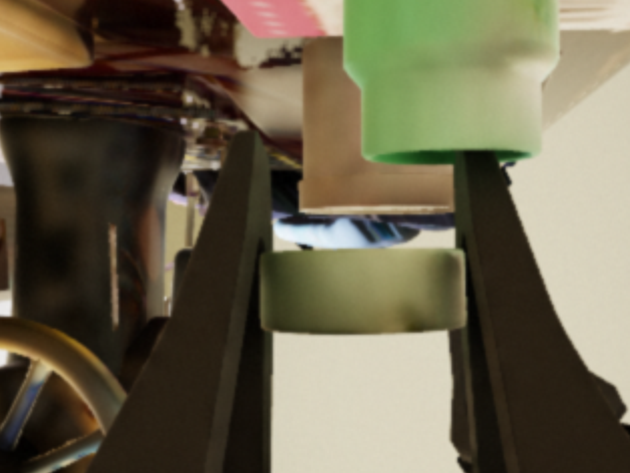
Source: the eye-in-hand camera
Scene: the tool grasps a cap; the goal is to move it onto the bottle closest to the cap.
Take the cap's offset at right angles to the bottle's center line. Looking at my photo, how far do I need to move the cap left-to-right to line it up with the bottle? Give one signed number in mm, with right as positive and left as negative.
+12.7 mm
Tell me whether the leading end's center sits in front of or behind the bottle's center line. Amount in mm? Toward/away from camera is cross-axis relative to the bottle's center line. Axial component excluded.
Can't tell exactly from this view: somewhere between 1.0 mm in front and 10.0 mm behind. A closer look or another angle would help.
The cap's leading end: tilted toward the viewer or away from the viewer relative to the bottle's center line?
away
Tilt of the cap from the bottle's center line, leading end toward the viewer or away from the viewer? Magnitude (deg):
away, 2 degrees
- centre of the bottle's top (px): (450, 157)
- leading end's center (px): (361, 250)
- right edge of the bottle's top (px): (541, 156)
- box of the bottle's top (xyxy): [361, 148, 541, 165]
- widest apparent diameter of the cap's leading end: 204 px
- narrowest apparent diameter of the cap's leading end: 5 px
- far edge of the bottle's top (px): (445, 165)
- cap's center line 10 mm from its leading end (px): (363, 320)
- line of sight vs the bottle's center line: 85 degrees
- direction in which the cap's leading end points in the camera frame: [-0.02, -1.00, 0.08]
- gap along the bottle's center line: 13.1 mm
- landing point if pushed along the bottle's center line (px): (361, 161)
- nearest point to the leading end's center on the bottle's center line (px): (451, 251)
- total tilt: 3 degrees
